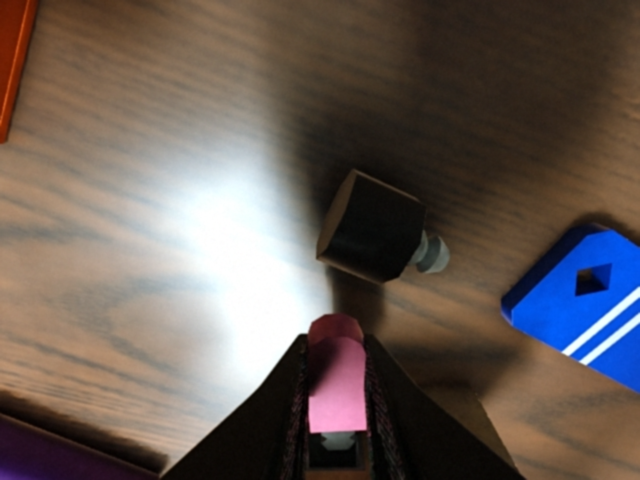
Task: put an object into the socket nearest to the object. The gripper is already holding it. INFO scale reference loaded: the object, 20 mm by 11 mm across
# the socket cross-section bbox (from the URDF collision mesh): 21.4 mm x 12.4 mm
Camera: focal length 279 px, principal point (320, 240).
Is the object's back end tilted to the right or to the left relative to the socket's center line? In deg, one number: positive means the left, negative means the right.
1
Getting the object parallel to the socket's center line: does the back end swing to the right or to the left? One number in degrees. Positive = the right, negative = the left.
1
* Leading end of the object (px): (338, 443)
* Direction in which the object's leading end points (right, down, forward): [0.04, 0.92, 0.40]
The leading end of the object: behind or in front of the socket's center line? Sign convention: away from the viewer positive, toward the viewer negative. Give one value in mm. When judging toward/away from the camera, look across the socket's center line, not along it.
-2
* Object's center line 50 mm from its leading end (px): (335, 346)
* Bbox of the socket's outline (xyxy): [305, 434, 360, 467]
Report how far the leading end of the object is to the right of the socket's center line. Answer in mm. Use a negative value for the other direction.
2
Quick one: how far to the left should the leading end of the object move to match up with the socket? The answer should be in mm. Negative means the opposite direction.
2
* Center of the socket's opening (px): (332, 450)
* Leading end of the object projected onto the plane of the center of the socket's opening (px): (338, 455)
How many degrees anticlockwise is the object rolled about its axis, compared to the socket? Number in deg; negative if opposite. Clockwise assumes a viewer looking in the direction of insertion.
2
